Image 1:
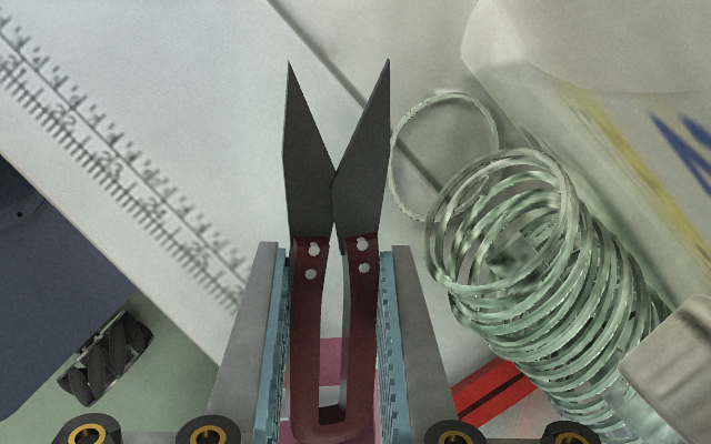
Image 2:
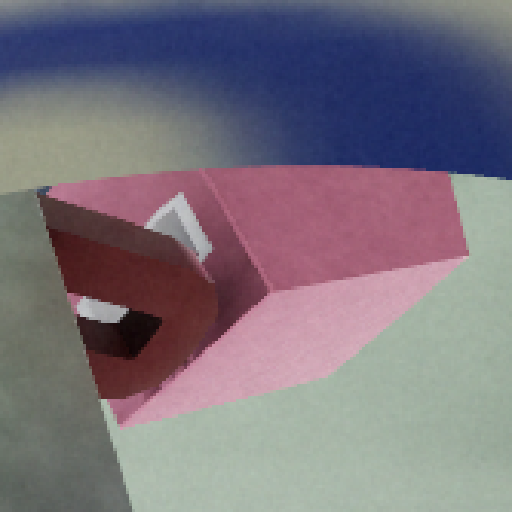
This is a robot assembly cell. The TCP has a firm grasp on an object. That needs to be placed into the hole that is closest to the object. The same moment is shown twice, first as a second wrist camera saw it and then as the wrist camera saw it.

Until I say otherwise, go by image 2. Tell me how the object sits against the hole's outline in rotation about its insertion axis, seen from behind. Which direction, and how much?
Counterclockwise, 15 degrees

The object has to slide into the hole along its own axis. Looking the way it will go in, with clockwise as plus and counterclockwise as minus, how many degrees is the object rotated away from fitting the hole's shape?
-15°

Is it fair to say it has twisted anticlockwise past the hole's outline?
Yes

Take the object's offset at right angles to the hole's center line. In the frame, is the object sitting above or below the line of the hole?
Below

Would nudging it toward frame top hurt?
No

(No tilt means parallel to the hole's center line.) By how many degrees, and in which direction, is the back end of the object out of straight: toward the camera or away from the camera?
2°, away from the camera

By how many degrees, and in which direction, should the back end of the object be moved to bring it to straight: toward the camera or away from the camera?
2°, toward the camera

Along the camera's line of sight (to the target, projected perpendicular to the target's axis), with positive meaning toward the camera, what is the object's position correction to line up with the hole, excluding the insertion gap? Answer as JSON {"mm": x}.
{"mm": -12}

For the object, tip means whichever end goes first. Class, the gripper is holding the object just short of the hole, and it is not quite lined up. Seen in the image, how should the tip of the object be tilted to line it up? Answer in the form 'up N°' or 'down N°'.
up 18°
